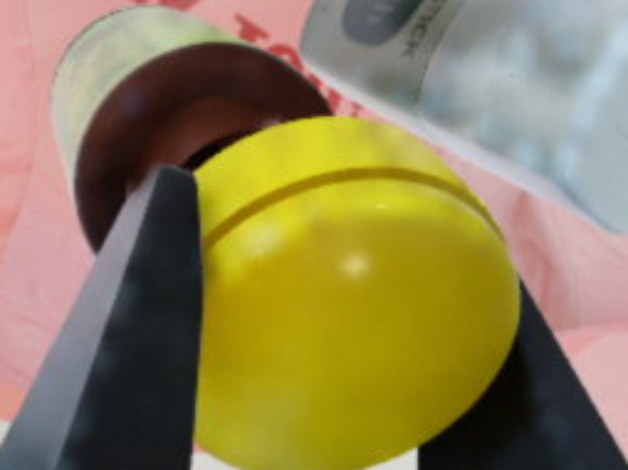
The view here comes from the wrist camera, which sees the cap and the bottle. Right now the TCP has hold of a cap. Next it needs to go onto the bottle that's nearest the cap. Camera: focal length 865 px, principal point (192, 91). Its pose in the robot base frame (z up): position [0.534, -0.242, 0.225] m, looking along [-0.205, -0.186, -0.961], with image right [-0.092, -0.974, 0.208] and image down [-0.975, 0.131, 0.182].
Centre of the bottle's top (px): (255, 231)
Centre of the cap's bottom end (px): (306, 263)
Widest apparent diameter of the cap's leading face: 337 px
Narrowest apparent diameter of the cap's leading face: 254 px
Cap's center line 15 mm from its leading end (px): (350, 356)
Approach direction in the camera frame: [-0.21, -0.18, 0.96]
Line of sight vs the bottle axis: 26°
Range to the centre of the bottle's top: 13.0 cm
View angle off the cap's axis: 43°
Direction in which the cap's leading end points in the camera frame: [-0.19, -0.46, 0.87]
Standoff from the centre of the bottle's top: 26.3 mm
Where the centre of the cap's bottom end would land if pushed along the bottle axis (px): (246, 196)
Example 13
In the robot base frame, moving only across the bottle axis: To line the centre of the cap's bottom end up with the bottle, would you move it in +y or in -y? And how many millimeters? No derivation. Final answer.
-y, 1.0 mm
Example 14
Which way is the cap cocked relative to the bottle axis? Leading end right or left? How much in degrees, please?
Right, 1°
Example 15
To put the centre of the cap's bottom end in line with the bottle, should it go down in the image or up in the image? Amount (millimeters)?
Down, 5.4 mm
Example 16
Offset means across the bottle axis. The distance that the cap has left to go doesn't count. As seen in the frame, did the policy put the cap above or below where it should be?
Above
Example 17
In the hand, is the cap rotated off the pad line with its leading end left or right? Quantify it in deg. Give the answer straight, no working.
0°
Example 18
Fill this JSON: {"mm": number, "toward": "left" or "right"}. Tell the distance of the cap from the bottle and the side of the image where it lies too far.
{"mm": 1.5, "toward": "left"}
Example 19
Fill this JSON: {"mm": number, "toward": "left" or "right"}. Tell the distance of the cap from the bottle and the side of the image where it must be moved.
{"mm": 1.5, "toward": "right"}
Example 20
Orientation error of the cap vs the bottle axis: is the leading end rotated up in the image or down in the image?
Up
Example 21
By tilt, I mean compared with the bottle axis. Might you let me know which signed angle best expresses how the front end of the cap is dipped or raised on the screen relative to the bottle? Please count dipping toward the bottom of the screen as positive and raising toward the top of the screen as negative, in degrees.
-17°
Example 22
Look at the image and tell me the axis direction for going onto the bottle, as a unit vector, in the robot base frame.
[0.00, 0.00, -1.00]
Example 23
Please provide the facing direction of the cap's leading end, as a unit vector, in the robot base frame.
[0.29, -0.04, -0.96]
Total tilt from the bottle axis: 17°
